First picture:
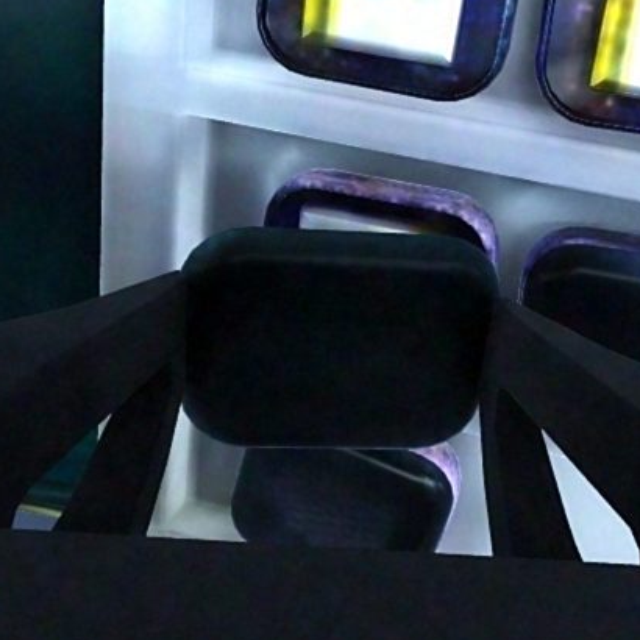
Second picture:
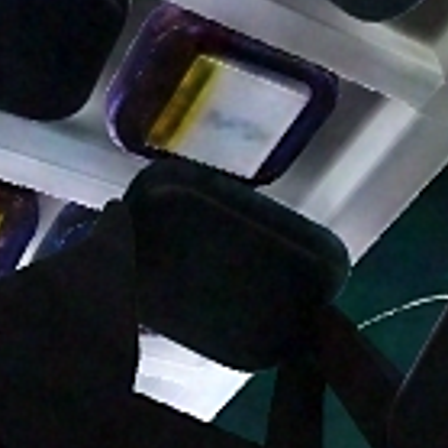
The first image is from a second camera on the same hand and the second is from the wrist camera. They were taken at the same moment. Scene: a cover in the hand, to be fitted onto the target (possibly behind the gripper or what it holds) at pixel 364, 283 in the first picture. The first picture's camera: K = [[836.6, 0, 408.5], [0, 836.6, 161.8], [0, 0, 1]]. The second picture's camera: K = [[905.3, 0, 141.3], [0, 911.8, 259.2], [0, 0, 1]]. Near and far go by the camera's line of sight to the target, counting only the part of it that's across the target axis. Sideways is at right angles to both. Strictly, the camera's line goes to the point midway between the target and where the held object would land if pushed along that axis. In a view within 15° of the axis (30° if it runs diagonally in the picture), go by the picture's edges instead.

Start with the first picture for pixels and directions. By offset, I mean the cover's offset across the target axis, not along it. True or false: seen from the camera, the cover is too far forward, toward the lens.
True
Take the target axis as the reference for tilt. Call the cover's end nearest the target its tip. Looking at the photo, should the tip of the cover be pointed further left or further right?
It should be pointed further right.
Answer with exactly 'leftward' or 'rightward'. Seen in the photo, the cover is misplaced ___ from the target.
rightward
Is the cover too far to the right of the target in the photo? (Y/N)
Y
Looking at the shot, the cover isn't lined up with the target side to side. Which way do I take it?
Left
